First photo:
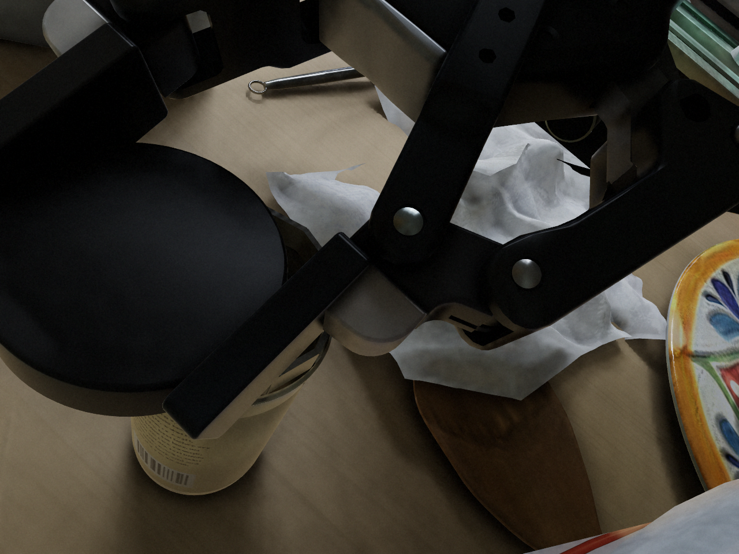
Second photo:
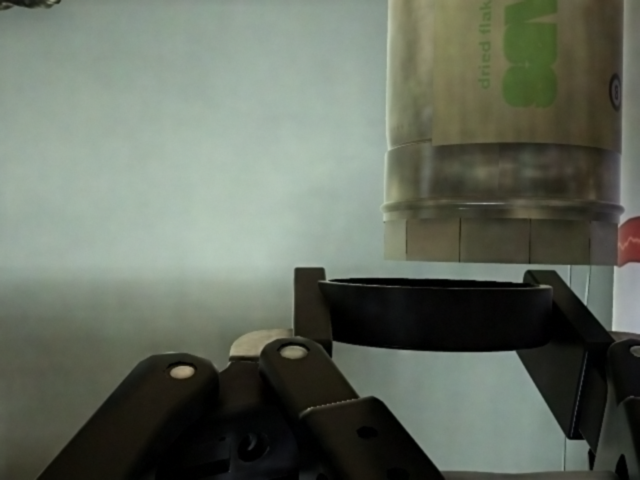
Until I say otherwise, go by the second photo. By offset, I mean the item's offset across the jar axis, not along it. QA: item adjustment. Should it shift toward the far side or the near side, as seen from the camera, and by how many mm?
Near side, 13.7 mm

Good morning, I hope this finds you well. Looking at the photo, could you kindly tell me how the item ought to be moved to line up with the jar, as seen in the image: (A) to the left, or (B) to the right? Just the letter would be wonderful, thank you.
B

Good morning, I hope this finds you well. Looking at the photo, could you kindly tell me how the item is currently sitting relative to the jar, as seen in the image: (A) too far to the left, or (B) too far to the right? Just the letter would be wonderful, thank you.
A

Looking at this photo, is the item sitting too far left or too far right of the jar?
It's sitting too far left.
